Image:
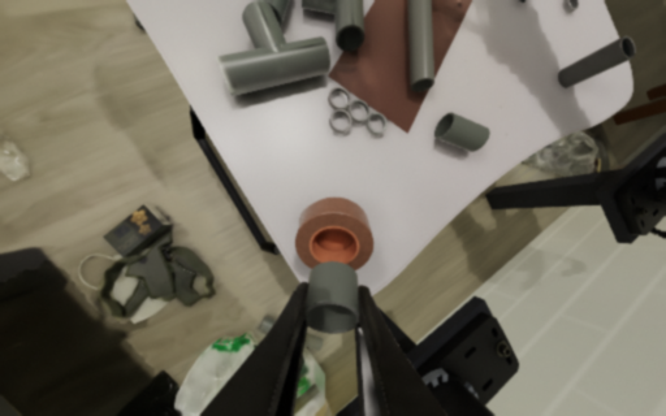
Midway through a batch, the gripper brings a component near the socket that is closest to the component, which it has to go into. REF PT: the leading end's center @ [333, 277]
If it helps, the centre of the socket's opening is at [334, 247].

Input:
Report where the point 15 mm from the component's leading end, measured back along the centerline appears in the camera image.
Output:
[332, 304]
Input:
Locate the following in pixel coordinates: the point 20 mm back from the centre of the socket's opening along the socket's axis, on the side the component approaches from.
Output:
[333, 269]
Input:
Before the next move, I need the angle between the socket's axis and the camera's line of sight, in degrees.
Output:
38°
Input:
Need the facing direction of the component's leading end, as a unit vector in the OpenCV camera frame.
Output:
[0.04, -0.53, 0.85]
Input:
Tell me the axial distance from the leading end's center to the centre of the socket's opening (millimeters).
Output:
26.1 mm
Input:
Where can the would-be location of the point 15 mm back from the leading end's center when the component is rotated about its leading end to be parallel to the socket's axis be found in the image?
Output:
[332, 302]
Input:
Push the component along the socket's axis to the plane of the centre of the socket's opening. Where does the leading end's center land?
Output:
[334, 247]
